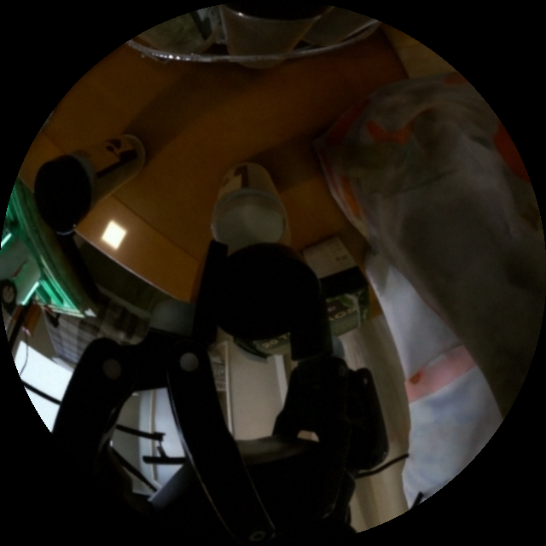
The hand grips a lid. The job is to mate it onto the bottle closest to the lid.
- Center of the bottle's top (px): (249,227)
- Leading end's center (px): (262,288)
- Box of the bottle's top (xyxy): [210, 190, 288, 257]
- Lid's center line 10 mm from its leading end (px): (267,304)
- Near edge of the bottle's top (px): (246,190)
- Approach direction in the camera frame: [-0.14, -0.70, 0.70]
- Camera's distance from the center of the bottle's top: 10.4 cm
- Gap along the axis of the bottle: 35 mm
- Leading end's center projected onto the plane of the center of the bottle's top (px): (256,242)

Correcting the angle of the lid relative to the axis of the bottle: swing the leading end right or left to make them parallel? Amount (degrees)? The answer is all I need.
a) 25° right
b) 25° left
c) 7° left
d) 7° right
d

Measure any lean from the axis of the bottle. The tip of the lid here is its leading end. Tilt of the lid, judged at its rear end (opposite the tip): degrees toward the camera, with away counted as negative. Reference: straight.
9°

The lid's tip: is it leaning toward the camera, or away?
away

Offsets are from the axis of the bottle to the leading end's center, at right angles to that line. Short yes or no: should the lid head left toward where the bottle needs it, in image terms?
Yes

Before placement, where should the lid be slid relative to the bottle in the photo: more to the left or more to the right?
It should be slid more to the left.

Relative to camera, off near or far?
Far

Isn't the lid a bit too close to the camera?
No
